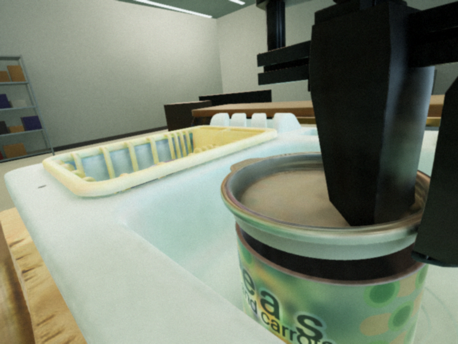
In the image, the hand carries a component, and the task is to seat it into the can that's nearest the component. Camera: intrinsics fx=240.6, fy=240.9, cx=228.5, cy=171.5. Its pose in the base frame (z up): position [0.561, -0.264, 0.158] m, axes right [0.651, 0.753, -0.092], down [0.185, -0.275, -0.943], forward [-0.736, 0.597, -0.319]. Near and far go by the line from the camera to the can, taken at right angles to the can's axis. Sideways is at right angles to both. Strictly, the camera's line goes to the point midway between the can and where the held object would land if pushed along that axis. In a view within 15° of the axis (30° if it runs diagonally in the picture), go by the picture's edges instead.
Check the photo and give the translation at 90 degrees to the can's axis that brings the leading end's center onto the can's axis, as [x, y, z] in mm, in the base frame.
[-0.2, 3.6, 0.0]
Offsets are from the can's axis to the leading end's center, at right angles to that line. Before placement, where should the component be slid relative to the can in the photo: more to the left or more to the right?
It should be slid more to the right.
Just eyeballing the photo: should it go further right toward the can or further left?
It should go further right.
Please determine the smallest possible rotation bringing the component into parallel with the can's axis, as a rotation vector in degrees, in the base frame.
[-1, 0, 0]
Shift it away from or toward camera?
Away
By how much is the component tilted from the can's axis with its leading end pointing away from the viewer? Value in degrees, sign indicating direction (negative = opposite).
1
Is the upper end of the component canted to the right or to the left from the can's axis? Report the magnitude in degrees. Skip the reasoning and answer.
0°
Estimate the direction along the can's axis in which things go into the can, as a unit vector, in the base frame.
[0.00, 0.00, -1.00]
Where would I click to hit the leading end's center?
(316, 202)
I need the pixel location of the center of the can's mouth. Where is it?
(321, 218)
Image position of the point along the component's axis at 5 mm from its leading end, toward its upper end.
(316, 189)
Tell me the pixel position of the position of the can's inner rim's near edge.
(320, 277)
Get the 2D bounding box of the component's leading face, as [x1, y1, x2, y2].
[232, 173, 424, 260]
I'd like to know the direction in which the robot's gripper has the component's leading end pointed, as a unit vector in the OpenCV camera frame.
[0.10, 0.94, 0.33]
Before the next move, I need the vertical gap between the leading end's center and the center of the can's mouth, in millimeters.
7.9 mm
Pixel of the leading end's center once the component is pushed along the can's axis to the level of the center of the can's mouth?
(316, 222)
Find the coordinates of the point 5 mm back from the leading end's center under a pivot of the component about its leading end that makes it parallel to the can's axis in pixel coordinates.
(317, 189)
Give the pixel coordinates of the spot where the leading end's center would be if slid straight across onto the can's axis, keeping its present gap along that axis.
(321, 199)
